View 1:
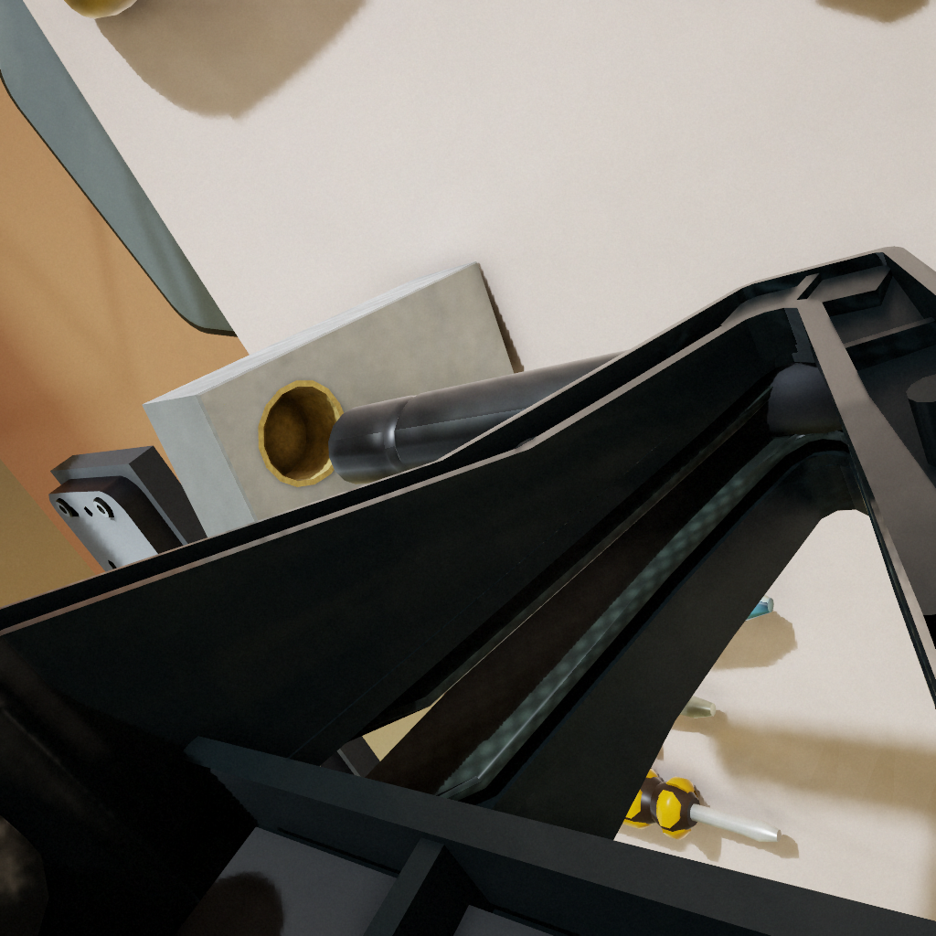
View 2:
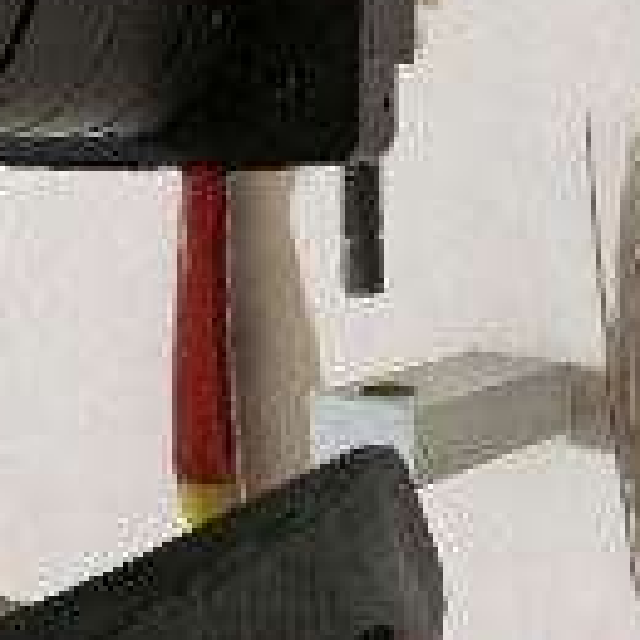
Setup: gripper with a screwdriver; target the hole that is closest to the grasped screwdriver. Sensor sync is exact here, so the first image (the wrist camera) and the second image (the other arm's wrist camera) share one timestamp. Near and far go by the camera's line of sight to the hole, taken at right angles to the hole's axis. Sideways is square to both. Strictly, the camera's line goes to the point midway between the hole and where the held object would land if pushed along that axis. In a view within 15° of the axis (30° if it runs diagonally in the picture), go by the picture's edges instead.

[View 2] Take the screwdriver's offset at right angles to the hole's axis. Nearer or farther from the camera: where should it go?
farther
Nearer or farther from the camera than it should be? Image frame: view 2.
nearer
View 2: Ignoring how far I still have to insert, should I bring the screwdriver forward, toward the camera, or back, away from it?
I should bring it back.
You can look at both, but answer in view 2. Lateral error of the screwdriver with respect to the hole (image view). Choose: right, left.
Left
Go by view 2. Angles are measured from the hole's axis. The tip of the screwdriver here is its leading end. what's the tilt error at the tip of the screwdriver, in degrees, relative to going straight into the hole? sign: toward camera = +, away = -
+2.2°
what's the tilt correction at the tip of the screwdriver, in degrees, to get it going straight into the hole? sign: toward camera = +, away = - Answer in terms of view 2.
-2.2°
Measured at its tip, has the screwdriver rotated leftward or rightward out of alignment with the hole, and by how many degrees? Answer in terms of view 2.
Rightward, 1.7°
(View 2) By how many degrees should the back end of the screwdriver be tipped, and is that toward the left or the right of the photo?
1.7°, toward the right.
